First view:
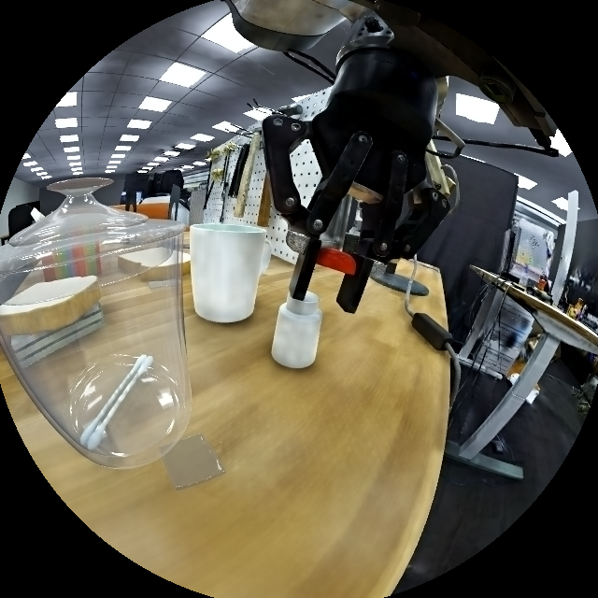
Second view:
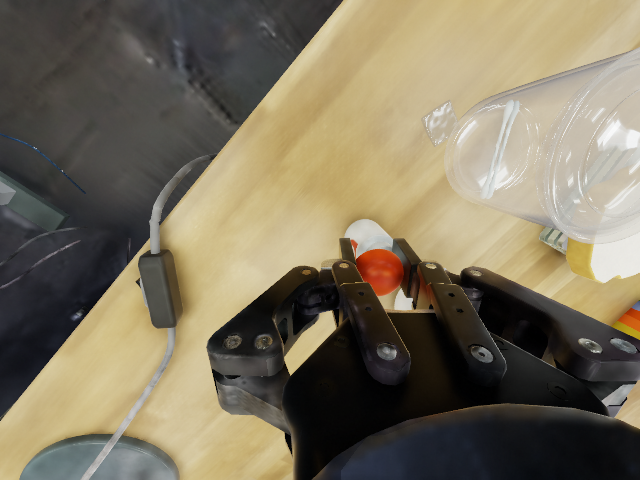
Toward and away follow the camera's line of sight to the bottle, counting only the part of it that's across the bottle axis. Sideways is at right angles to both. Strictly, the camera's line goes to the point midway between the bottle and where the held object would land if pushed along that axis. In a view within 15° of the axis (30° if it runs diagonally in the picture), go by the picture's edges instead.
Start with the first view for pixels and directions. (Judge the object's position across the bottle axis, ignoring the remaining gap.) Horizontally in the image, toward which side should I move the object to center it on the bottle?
The left.

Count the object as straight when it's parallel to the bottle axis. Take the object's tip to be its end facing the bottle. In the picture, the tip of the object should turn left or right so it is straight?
right

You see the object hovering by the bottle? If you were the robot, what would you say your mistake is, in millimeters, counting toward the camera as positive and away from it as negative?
+1 mm

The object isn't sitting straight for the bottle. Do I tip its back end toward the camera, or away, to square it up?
Toward

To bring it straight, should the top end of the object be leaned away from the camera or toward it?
Lean it 10 degrees toward the camera.

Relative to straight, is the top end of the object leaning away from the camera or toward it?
It leans 10 degrees away from the camera.
